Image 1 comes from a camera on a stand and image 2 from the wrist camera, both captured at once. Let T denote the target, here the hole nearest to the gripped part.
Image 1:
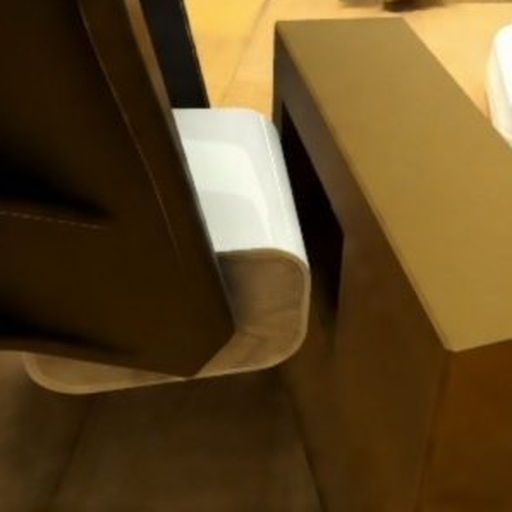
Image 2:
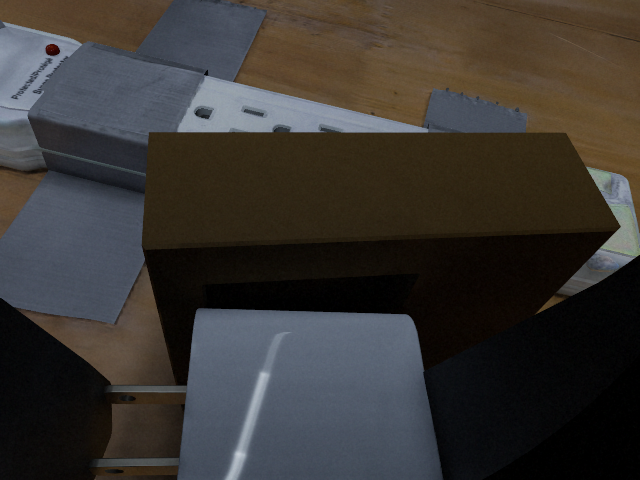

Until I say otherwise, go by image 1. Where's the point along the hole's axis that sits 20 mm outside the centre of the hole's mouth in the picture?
(191, 236)
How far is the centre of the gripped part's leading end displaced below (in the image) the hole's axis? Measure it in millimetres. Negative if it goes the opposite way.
+0.8
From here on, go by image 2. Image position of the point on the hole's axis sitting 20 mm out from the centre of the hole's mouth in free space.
(320, 407)
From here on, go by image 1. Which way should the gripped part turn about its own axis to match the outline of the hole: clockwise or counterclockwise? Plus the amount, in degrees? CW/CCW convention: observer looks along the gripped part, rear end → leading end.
counterclockwise, 1 degree
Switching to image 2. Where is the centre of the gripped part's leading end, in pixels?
(299, 328)
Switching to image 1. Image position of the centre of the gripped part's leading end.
(291, 226)
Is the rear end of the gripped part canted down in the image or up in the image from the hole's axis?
up
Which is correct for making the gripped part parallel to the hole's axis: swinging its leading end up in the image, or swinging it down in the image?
up
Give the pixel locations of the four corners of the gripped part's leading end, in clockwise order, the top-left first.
(279, 121), (313, 261), (305, 349), (276, 201)
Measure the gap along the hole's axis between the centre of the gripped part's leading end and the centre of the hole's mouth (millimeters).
2.1 mm
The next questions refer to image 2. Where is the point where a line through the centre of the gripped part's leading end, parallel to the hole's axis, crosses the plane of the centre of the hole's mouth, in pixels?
(298, 319)
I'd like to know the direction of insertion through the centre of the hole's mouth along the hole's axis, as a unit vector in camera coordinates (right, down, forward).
[-0.14, -0.81, 0.57]
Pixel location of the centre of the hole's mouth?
(307, 313)
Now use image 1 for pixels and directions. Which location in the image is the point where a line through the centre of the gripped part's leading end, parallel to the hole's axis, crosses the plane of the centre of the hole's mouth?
(303, 225)
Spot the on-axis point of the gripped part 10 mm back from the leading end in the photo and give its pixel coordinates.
(235, 231)
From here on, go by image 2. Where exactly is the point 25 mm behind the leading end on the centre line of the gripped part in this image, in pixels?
(302, 451)
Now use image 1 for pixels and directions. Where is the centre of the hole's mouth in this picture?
(306, 220)
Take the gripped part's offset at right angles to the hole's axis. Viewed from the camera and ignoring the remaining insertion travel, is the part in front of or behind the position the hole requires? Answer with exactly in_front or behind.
behind
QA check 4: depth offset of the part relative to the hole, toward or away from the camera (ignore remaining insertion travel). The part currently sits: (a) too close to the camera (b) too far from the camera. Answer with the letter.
b
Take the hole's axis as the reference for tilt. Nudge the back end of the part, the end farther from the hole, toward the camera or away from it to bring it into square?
Toward the camera
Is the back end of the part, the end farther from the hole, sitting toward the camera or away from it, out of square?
Away from it
